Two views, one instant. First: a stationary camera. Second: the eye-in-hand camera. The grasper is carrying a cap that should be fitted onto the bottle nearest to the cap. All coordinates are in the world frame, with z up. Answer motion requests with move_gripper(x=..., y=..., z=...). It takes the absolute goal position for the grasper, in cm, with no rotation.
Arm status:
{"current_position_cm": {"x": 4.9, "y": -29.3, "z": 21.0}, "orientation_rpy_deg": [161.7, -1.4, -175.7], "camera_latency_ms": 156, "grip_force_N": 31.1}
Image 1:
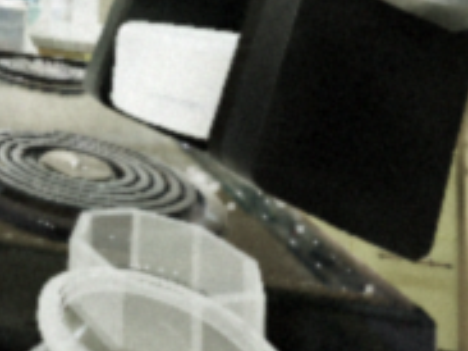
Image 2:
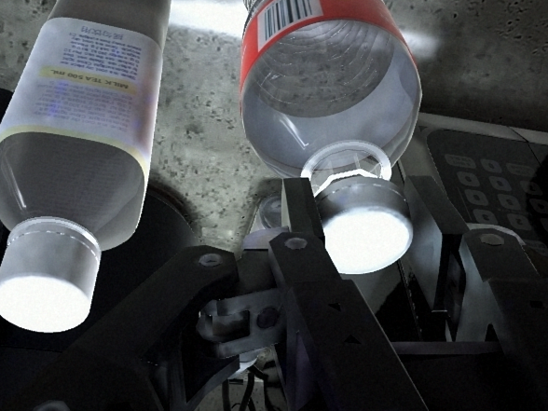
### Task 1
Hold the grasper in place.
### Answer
move_gripper(x=4.9, y=-29.3, z=21.0)
